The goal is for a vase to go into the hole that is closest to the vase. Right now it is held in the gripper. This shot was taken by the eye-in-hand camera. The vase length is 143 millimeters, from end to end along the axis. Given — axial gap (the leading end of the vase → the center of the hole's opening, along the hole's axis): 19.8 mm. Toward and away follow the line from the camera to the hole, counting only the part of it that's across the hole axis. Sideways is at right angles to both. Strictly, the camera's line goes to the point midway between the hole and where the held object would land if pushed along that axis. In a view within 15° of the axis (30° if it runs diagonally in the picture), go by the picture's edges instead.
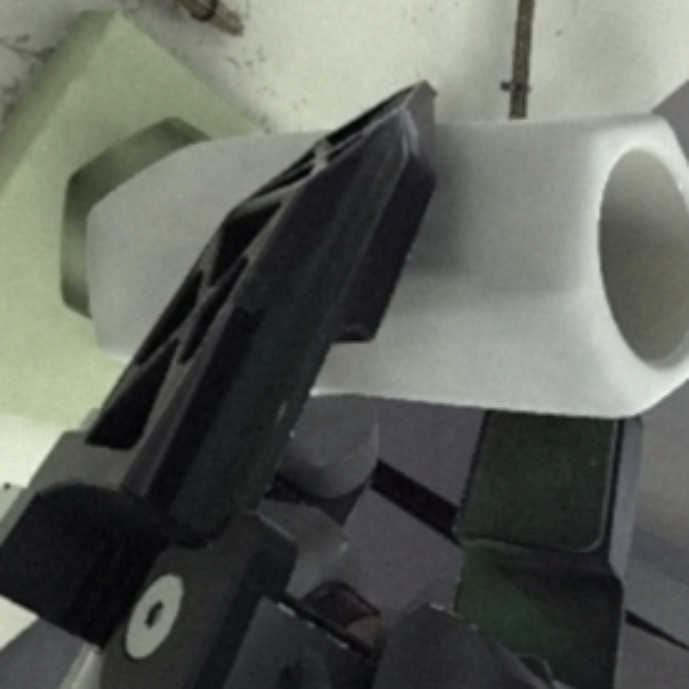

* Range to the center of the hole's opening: 22.4 cm
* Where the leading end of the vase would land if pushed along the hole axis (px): (164, 251)

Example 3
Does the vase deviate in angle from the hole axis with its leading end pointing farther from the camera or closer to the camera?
Farther

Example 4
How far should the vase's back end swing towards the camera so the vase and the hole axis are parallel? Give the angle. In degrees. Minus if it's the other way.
-14
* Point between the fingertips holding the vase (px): (509, 193)

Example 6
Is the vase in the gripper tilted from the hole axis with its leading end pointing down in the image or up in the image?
Down

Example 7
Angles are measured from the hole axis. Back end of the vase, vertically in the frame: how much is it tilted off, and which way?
12°, up
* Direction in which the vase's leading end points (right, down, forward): [-0.62, 0.11, 0.77]

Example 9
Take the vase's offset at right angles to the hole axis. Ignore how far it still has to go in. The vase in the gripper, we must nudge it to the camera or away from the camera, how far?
To the camera, 2.8 mm.

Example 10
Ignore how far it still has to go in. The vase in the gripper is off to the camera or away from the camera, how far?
Away from the camera, 2.8 mm.
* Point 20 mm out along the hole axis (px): (200, 246)
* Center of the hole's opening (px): (165, 231)
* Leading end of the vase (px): (198, 267)
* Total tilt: 18 deg
